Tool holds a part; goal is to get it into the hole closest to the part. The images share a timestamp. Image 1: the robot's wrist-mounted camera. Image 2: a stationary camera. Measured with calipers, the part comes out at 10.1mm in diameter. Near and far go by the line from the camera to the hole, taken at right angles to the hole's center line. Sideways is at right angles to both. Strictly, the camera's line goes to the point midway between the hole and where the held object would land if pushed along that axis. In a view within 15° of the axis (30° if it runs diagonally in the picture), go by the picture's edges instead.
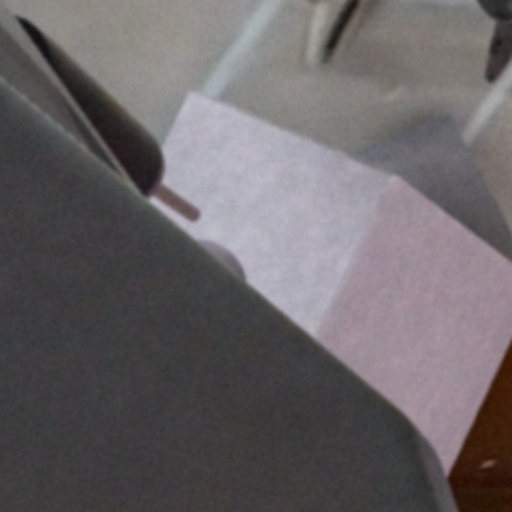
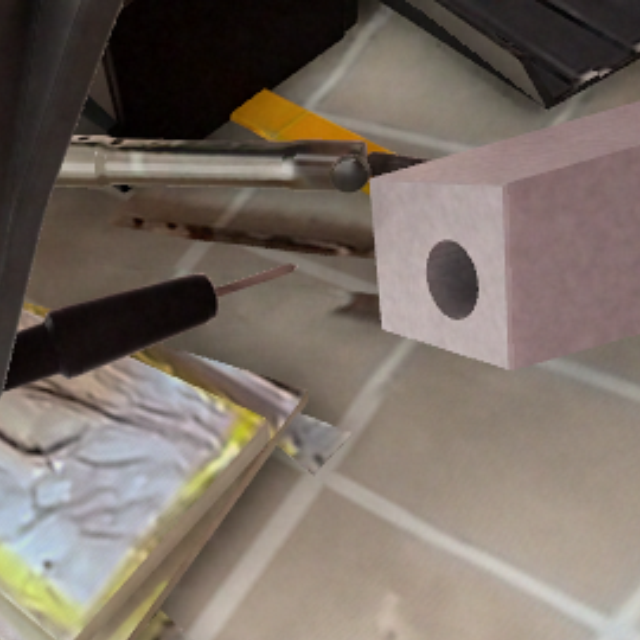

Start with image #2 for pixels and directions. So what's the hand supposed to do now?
Tilt the part's back end 3° toward the top of the picture and 3° nearer to the camera, pivoting on its leading end. Shift the part 8 mm toward the bottom of the picture and 4 mm nearer to the camera. Then push it straight in.
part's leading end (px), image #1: [200, 219]
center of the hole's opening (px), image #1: [194, 296]
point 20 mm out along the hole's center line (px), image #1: [102, 251]
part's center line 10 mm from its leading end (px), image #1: [149, 184]
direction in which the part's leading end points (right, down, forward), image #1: [0.50, 0.37, 0.78]
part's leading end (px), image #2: [299, 265]
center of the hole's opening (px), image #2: [451, 280]
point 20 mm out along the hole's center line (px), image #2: [313, 320]
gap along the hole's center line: 18 mm
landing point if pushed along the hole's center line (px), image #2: [420, 230]
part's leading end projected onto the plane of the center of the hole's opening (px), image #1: [277, 262]
